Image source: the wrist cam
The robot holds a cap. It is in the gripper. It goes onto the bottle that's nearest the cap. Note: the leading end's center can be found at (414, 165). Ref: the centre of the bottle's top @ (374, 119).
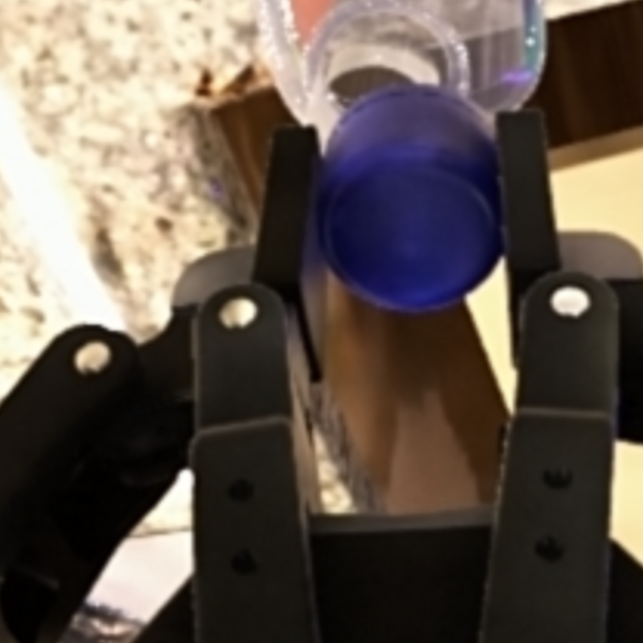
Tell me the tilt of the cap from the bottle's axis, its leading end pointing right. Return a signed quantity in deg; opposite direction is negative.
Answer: -2

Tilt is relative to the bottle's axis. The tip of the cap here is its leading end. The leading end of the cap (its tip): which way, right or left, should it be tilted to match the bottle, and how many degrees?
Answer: Right, 2°

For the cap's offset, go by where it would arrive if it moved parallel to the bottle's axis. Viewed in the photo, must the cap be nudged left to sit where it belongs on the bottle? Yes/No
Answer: Yes

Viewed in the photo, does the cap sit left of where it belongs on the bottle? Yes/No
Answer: No

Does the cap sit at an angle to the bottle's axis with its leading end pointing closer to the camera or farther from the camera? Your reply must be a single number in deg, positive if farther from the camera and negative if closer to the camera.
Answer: +3

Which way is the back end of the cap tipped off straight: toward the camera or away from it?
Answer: The back end is tipped toward the camera.
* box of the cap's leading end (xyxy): [323, 81, 506, 243]
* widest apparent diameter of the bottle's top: 139 px
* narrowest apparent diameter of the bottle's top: 122 px
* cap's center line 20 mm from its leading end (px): (412, 226)
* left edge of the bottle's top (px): (305, 107)
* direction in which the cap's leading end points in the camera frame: [-0.08, -0.49, 0.87]
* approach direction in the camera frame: [-0.02, -0.53, 0.85]
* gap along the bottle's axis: 16 mm
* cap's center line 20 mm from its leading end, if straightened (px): (406, 231)
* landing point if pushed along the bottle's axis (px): (420, 122)
